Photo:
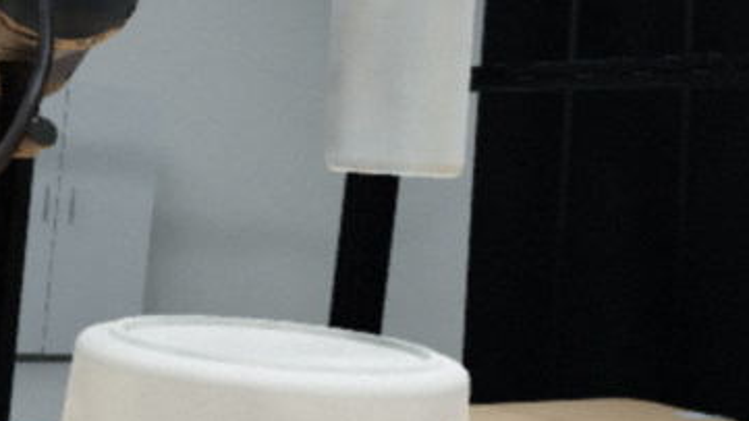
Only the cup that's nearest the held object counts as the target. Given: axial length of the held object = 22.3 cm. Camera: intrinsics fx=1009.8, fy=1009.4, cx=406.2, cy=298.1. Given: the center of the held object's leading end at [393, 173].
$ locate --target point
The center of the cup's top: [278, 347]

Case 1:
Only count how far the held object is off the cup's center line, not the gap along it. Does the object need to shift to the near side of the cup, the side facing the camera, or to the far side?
near

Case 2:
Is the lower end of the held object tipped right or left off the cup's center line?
Right

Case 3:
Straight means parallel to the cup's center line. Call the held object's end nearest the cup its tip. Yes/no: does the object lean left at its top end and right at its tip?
yes

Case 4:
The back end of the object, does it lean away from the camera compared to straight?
No

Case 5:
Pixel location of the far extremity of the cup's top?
[288, 327]

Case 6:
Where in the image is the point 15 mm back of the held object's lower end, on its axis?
[398, 86]

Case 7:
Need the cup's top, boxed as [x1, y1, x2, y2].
[78, 320, 470, 383]

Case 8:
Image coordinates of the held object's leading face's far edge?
[390, 171]

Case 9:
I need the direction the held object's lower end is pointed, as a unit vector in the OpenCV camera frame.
[-0.06, 0.99, 0.14]

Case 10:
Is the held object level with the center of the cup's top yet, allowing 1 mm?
No

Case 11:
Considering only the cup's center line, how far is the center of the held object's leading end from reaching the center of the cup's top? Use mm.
32 mm

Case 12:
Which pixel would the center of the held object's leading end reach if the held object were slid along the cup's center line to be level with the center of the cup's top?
[373, 351]

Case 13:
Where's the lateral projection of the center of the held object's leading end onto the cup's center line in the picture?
[299, 159]

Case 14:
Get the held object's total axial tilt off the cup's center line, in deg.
5
